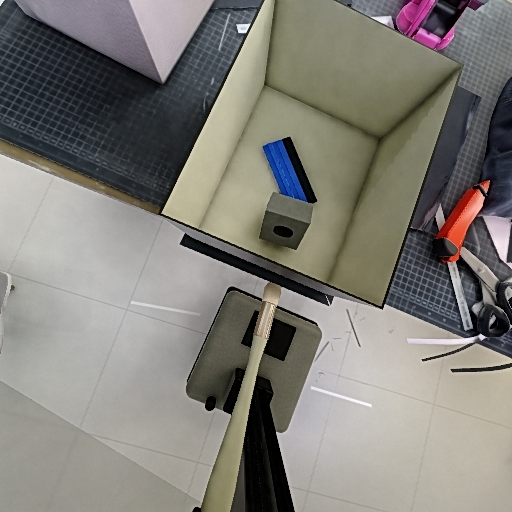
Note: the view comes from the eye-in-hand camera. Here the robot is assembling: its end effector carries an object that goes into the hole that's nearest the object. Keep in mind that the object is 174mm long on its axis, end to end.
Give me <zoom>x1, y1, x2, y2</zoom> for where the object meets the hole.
<zoom>200, 220, 350, 370</zoom>
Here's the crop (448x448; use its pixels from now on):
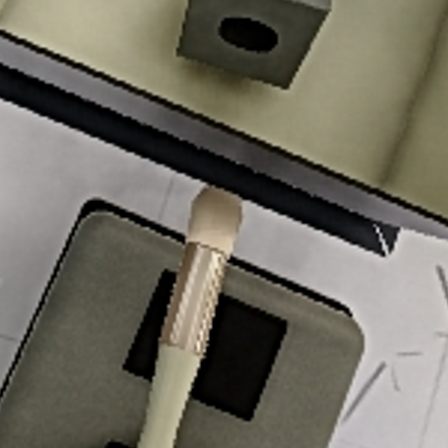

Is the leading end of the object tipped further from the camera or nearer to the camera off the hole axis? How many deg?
1.7° further

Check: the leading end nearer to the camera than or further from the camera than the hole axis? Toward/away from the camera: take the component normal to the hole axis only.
Further

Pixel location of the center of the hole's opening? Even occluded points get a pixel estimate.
(247, 35)

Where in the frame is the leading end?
(221, 193)

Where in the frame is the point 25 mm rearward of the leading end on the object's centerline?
(202, 267)

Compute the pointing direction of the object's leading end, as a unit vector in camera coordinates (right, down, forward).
[0.28, -0.74, 0.61]

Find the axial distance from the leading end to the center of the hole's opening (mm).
64

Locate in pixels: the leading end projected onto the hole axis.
(207, 179)

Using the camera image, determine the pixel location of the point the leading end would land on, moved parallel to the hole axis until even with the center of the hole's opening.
(258, 49)
